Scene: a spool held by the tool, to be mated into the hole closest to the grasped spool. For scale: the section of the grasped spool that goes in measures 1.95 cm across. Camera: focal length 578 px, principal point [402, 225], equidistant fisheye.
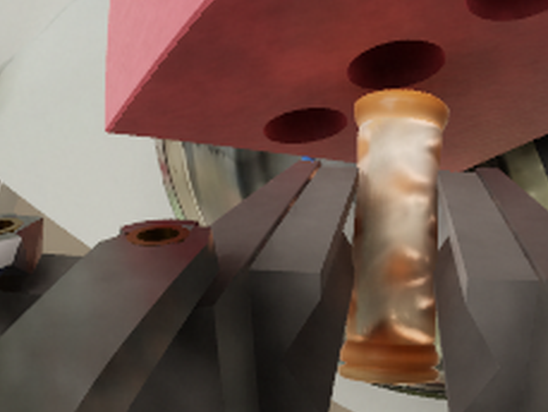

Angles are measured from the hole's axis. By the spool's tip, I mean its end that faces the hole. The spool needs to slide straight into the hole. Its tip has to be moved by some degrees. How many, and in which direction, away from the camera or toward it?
2.8 degrees, away from the camera.
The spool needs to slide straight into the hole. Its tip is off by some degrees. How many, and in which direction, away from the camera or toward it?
2.8 degrees, toward the camera.
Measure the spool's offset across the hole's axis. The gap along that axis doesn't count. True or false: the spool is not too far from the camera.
False
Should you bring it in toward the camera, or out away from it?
In toward the camera
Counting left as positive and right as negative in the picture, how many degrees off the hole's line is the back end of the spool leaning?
13.1°
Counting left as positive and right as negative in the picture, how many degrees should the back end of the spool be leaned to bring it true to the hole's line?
-13.1°
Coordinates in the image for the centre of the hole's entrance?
[396, 66]
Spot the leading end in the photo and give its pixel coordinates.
[401, 106]
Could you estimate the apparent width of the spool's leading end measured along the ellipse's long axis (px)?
94 px
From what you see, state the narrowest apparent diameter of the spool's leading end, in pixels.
33 px
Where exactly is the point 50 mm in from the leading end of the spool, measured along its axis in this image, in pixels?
[390, 351]
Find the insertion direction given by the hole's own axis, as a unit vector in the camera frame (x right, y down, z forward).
[-0.18, -0.96, 0.21]
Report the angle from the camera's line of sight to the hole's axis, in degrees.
62.1°
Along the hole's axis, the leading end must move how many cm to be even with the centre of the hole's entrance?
0.60 cm
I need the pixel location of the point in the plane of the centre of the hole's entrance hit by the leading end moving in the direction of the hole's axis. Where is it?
[396, 80]
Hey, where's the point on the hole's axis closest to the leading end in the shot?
[401, 92]
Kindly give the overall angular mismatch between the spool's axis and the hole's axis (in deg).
13.4°
